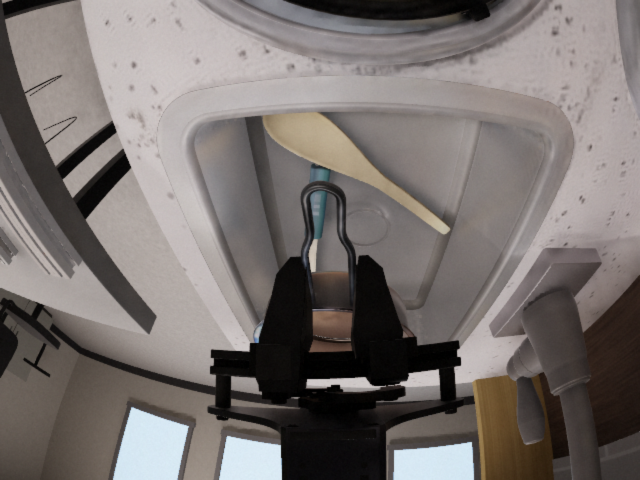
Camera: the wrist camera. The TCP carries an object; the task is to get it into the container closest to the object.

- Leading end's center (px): (336, 310)

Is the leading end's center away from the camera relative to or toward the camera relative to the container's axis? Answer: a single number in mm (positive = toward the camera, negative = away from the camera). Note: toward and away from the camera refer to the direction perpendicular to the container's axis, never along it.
-7

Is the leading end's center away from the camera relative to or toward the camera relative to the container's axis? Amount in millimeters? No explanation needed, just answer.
Away, 7 mm

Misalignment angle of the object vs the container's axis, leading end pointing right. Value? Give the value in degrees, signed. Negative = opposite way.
0
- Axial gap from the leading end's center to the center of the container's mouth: 1 mm
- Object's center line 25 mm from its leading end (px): (334, 344)

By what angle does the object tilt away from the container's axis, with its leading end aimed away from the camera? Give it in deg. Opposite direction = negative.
0
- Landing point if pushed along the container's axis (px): (336, 309)
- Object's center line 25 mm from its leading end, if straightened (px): (334, 344)
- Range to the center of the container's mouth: 18.3 cm
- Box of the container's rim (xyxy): [174, 123, 563, 366]
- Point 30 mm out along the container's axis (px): (365, 347)
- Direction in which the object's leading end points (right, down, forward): [0.09, -0.70, 0.71]
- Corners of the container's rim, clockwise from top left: (174, 123), (563, 133), (434, 366), (275, 363)
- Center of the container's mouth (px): (364, 303)
